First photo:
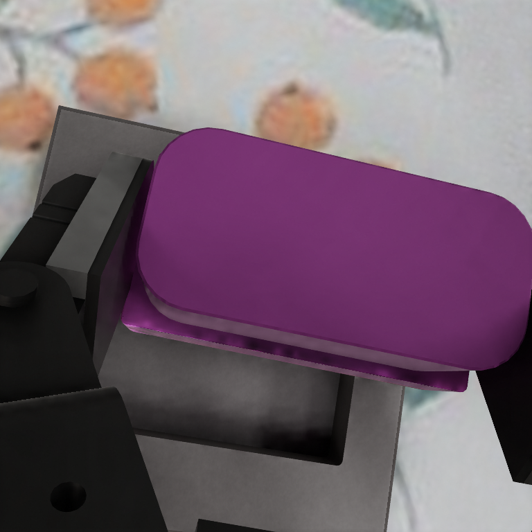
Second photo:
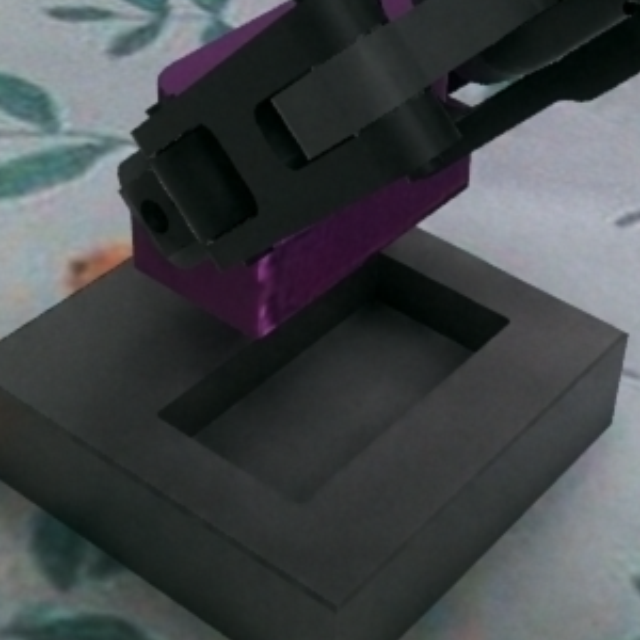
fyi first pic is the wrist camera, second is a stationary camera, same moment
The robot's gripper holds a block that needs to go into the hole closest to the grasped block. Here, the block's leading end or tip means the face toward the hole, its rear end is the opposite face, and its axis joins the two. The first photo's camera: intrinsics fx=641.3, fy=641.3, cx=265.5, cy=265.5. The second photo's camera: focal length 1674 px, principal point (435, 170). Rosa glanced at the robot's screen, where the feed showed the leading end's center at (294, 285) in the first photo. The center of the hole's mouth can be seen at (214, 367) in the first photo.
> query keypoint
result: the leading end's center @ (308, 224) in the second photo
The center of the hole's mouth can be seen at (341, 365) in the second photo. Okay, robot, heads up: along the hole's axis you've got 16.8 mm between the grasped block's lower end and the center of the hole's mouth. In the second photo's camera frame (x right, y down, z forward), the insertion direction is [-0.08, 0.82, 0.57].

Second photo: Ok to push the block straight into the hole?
Not yet. Shift the block 0.80 cm to the right and 2.18 cm nearer to the camera. Then push it straight in.
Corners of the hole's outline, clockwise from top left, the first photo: (84, 267), (362, 319), (341, 466), (50, 421)
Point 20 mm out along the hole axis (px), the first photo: (221, 368)
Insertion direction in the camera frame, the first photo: [-0.15, 0.15, 0.98]
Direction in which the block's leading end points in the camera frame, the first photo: [-0.14, 0.17, 0.98]
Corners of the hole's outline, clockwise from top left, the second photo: (153, 414), (376, 249), (512, 320), (299, 505)
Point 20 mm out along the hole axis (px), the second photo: (346, 284)
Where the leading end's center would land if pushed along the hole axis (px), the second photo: (305, 291)
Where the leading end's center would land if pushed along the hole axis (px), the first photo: (280, 294)
